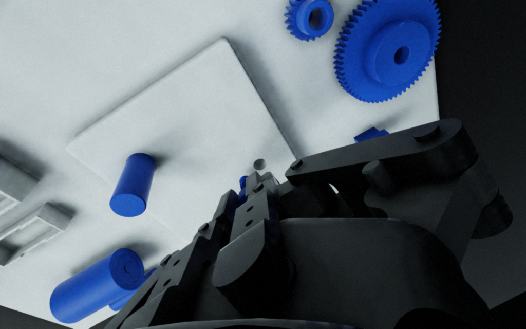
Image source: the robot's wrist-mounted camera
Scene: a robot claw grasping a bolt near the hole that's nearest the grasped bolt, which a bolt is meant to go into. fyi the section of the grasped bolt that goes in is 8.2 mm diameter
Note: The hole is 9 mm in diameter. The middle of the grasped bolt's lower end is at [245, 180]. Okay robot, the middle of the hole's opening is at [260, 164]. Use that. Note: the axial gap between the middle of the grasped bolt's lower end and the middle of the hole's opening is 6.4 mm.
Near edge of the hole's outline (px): [258, 159]
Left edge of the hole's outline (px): [253, 166]
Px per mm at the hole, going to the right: 1.5
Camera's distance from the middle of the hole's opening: 16.9 cm
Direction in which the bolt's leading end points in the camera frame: [-0.17, -0.37, 0.91]
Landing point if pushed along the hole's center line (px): [244, 175]

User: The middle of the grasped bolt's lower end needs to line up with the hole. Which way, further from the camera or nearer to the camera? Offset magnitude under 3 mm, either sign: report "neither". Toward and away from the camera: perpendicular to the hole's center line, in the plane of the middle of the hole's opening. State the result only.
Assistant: Nearer

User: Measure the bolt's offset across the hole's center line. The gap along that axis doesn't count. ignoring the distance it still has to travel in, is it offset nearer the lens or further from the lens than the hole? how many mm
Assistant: further from the lens, 4.5 mm

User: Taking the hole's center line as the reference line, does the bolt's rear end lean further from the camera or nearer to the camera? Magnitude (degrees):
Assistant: Hard to tell from this view: somewhere between 28° nearer and 5° further. A closer look or another angle would help.
